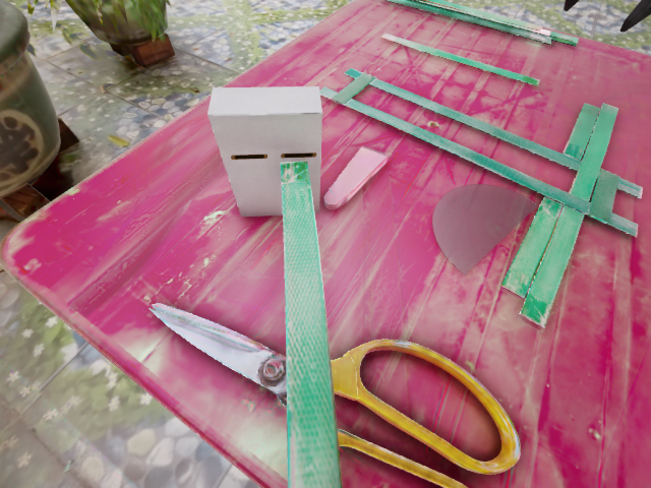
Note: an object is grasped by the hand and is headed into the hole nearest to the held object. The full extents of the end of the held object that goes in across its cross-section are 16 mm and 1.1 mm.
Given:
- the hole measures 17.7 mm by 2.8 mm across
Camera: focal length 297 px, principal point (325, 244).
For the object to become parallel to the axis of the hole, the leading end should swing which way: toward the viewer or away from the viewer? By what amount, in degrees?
Toward, 4°
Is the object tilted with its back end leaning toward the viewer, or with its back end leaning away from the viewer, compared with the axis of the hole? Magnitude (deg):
Toward, 4°
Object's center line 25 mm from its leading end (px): (295, 193)
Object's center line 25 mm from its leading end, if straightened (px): (295, 195)
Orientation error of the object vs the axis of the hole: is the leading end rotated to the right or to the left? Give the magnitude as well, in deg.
0°
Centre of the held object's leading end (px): (293, 162)
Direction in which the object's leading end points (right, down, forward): [-0.09, -0.81, 0.59]
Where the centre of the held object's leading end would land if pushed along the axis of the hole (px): (293, 147)
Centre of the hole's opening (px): (298, 155)
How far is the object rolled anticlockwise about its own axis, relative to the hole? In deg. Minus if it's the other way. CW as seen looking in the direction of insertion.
2
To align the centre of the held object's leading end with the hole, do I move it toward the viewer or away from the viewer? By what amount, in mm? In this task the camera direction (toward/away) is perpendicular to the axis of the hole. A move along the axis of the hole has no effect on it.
Away, 6 mm
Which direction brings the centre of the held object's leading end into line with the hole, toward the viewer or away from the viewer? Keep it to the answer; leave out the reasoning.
Away
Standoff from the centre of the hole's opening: 12 mm
